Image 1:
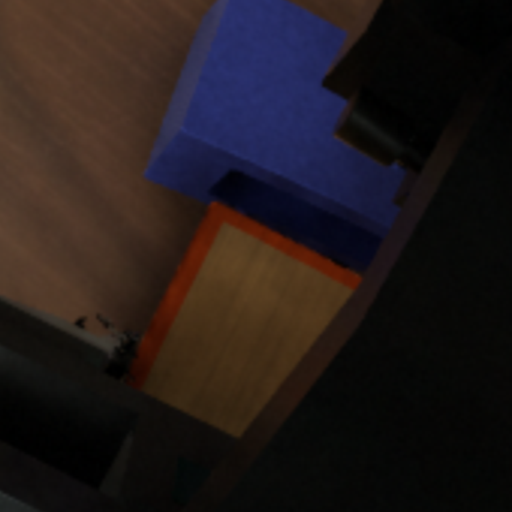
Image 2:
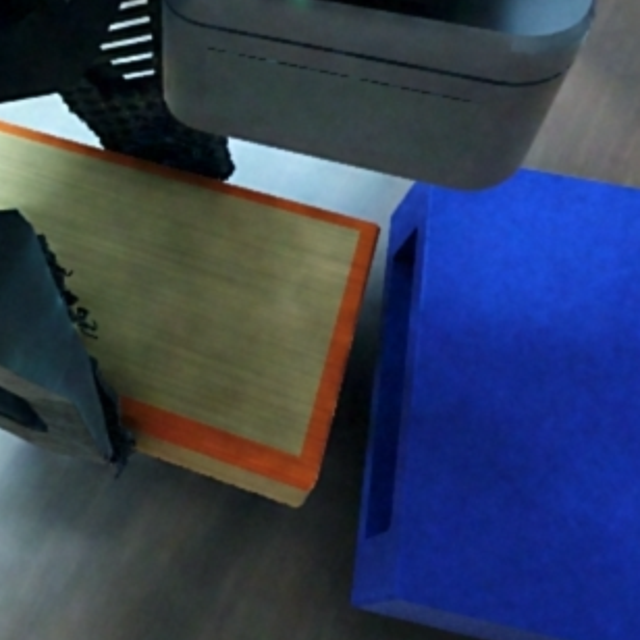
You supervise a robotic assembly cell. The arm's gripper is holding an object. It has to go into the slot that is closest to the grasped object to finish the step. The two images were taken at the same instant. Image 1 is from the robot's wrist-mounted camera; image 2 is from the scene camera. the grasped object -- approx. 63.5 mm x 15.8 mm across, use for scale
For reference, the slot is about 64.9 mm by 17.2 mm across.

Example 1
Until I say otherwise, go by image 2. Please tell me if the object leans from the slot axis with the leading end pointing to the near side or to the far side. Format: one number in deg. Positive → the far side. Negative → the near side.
-7
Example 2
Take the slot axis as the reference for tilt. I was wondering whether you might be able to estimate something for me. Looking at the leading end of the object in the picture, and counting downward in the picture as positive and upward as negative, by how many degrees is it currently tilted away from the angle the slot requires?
+6°
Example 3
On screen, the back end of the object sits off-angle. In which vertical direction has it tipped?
Up
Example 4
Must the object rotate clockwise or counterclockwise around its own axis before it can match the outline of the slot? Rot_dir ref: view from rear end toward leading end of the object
clockwise
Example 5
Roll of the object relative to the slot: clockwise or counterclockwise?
counterclockwise
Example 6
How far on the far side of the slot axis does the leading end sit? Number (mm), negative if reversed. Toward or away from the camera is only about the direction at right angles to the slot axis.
-1.6
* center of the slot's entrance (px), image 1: (342, 236)
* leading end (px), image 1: (332, 273)
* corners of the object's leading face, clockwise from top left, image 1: (213, 197), (462, 332), (432, 341), (202, 218)
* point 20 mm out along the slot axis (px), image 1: (322, 314)
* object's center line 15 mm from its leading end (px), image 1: (306, 330)
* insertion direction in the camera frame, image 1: [0.28, -0.95, 0.13]
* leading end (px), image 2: (343, 360)
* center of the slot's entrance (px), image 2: (391, 378)
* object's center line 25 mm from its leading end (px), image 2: (226, 323)
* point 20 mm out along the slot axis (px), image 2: (295, 358)
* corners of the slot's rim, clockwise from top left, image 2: (418, 224), (390, 529), (364, 540), (392, 256)
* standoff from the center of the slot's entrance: 10.5 mm
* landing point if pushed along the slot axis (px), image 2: (395, 370)
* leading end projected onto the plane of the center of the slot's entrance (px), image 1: (342, 232)
